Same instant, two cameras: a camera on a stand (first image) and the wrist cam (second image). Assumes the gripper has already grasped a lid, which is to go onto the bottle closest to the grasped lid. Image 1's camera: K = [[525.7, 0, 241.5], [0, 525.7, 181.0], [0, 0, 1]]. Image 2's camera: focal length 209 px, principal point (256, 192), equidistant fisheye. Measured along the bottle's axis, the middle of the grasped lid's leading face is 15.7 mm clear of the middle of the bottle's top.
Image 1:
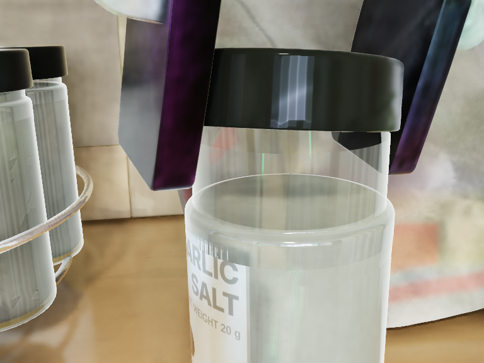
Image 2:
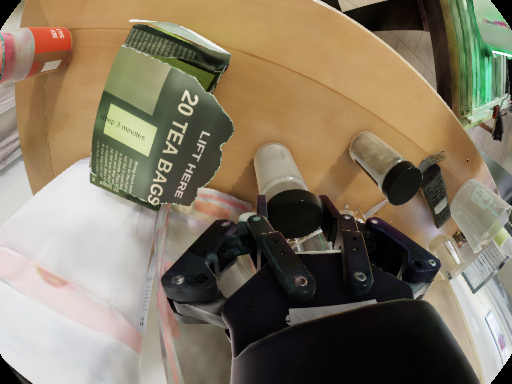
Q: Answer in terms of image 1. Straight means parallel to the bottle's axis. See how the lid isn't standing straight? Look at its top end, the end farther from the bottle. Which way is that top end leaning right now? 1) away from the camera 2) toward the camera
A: 1
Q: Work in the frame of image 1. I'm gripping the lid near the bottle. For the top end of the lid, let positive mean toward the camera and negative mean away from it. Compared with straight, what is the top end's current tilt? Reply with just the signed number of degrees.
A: -8
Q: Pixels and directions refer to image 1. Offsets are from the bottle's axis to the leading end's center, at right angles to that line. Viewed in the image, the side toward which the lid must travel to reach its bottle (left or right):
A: Right
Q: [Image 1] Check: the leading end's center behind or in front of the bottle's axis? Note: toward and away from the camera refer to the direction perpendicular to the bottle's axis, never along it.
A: In front
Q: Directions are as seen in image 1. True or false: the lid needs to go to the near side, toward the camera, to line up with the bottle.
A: False
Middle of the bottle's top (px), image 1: (288, 197)
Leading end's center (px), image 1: (279, 125)
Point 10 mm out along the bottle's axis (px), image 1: (288, 150)
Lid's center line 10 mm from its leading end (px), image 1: (281, 73)
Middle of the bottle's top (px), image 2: (285, 199)
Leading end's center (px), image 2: (293, 210)
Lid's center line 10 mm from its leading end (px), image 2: (294, 219)
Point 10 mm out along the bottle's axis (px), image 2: (287, 207)
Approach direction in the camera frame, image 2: [-0.09, -0.59, 0.80]
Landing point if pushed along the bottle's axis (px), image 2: (289, 198)
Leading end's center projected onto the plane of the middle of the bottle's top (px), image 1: (279, 201)
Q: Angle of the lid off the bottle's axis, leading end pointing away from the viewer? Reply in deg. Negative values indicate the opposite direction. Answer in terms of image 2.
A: -3
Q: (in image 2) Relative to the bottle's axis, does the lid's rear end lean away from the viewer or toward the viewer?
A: Away
